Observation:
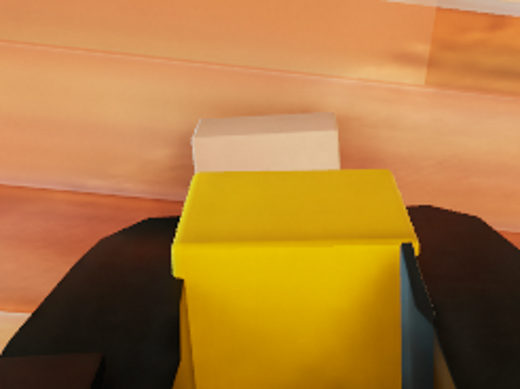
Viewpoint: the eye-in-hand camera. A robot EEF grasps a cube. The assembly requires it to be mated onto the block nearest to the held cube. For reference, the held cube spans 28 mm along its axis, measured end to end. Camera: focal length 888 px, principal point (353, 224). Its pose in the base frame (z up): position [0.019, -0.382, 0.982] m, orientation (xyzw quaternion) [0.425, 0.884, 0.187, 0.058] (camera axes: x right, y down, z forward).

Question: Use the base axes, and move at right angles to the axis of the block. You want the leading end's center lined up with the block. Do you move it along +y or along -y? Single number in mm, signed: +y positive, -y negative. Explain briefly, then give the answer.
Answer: Move right ≈ -4.7 mm, along [-0.57, 0.82, 0.00]
Move to the far side ≈ 8.7 mm, along [0.82, 0.57, 0.00]
y: -4.7 × 0.82 + 8.7 × 0.57 = 1.1 mm
Final answer: 1.1
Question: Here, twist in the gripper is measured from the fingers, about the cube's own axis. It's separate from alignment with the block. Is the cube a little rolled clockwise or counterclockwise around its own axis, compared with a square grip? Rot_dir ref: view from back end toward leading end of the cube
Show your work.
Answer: Across its leading end, its midline runs from (198, 261) to (390, 257)
Square in the fingers, that would run from (198, 264) to (390, 254)
So it's rolled about 2° clockwise
Final answer: Clockwise
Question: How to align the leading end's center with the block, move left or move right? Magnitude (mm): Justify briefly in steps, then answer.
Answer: Leading end at (295, 259), block at (270, 203)
Gap along the axis ≈ 45.4 mm
Pushed straight on, it lands at (296, 162)
Its miss has a component of 23.8 px right
Scale that way ≈ 5.1 px/mm
Offset = 23.8 / 5.1 = 4.7 mm
Final answer: Left, 4.7 mm
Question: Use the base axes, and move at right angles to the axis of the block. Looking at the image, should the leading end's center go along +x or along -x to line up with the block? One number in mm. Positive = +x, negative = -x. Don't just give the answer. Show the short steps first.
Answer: Move right ≈ -4.7 mm, along [-0.57, 0.82, 0.00]
Move to the far side ≈ 8.7 mm, along [0.82, 0.57, 0.00]
x: -4.7 × -0.57 + 8.7 × 0.82 = 9.8 mm
Final answer: 9.8
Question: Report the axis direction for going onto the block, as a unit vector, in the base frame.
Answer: [0.00, 0.00, -1.00]
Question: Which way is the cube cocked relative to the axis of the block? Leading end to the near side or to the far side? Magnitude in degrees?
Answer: Far side, 1°
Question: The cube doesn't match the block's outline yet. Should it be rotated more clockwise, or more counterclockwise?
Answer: It should be rotated more counterclockwise.
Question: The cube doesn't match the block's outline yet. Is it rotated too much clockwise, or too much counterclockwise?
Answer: It's rotated too much clockwise.
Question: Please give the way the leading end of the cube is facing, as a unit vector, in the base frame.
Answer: [0.03, 0.00, -1.00]
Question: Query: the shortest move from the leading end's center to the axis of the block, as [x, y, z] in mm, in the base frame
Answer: [9.8, 1.1, 0.0]
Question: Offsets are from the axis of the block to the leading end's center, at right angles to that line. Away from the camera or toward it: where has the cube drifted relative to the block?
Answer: Toward it
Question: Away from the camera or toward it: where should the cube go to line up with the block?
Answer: Away from it
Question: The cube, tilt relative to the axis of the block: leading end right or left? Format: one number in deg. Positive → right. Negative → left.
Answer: -1
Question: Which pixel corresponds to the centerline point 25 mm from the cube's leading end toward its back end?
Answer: (297, 340)
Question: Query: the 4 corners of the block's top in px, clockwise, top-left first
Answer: (189, 137), (338, 129), (345, 264), (205, 272)
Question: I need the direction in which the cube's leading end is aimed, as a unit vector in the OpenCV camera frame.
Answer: [-0.07, -0.36, 0.93]
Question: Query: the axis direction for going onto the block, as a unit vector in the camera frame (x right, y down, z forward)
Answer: [-0.06, -0.38, 0.92]
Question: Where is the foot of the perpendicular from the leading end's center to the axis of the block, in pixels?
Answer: (261, 310)
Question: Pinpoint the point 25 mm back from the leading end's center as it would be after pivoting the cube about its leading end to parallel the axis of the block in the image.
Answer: (294, 345)
